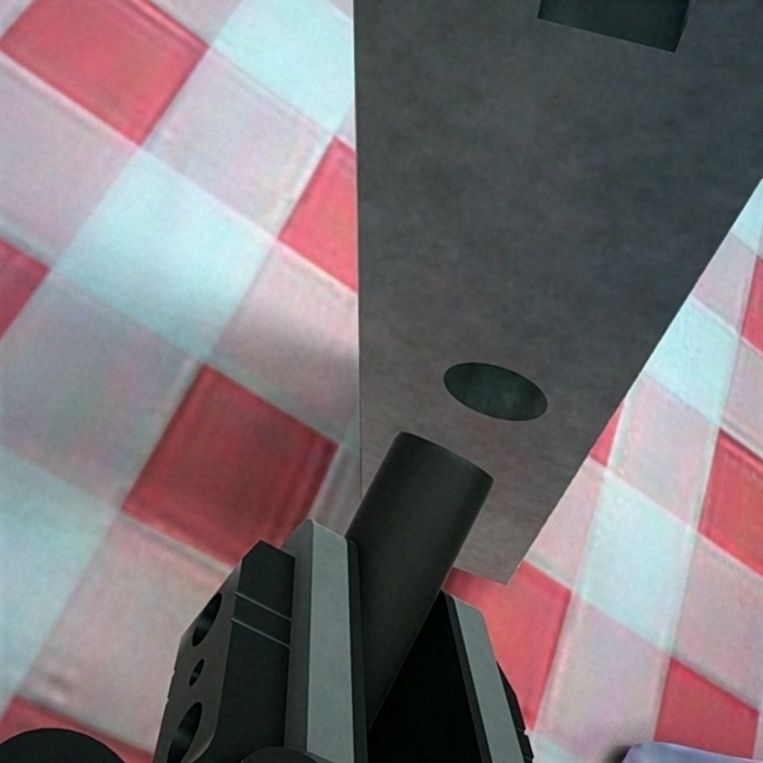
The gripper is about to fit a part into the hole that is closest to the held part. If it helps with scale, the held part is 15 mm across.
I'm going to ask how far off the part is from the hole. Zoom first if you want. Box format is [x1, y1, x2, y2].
[230, 200, 680, 650]
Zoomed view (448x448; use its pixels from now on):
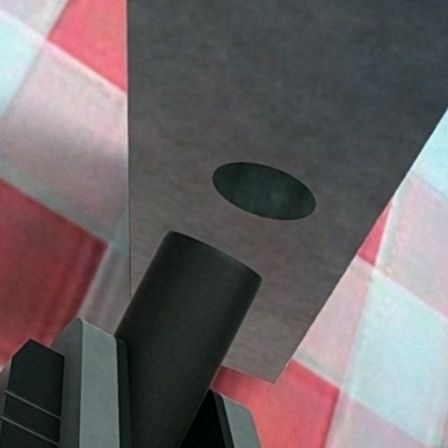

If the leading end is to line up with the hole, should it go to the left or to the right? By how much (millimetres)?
3.7 mm right

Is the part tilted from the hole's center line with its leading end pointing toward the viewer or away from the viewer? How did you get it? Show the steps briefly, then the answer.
If it were straight, the part would be seen about 67° from end-on
It's seen about 82° from end-on
Its back end leans 82 - 67 = 15° away from the viewer, so its leading end points toward the viewer
Final answer: Toward

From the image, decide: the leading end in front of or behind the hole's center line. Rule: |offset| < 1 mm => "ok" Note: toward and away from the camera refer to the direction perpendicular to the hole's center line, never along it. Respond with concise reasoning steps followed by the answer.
Leading end at (214, 256), hole at (263, 192)
Gap along the axis ≈ 14.1 mm
Pushed straight in, it lands at (243, 171)
Its miss has a component of 13.7 px toward the viewer
Scale that way ≈ 3.26 px/mm
Offset = 13.7 / 3.26 = 4.2 mm
Final answer: In front

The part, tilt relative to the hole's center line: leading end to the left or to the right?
Right
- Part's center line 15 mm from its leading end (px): (164, 355)
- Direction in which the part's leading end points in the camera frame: [0.46, -0.87, 0.18]
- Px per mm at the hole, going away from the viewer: 3.2
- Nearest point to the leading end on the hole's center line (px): (235, 275)
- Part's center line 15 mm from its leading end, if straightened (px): (178, 357)
